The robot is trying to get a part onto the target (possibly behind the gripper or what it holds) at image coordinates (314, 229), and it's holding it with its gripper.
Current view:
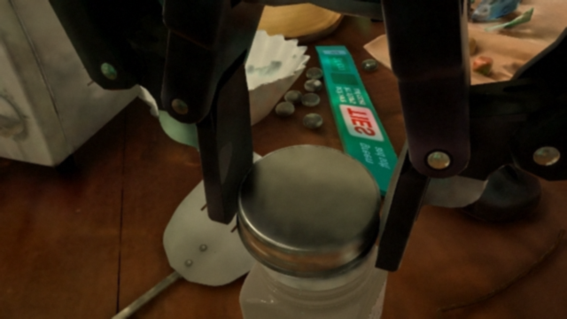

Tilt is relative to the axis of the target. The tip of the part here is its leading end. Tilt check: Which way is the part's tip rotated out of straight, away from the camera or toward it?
The tip is rotated 6° away from the camera.

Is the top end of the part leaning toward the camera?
Yes

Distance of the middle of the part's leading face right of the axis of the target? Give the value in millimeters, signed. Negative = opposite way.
-1.9

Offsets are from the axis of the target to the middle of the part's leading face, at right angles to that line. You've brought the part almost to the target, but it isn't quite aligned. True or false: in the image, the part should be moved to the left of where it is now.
False

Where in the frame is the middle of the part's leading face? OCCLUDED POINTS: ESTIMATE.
x=307, y=215

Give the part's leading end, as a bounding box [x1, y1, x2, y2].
[236, 165, 379, 278]

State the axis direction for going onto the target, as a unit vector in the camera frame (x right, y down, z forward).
[0.07, 0.79, 0.61]

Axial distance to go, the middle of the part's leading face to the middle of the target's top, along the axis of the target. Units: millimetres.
5.9 mm

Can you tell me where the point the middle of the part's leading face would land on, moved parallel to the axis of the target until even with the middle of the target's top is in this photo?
x=308, y=228

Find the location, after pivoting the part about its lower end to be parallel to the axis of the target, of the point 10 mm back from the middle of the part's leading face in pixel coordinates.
x=306, y=191
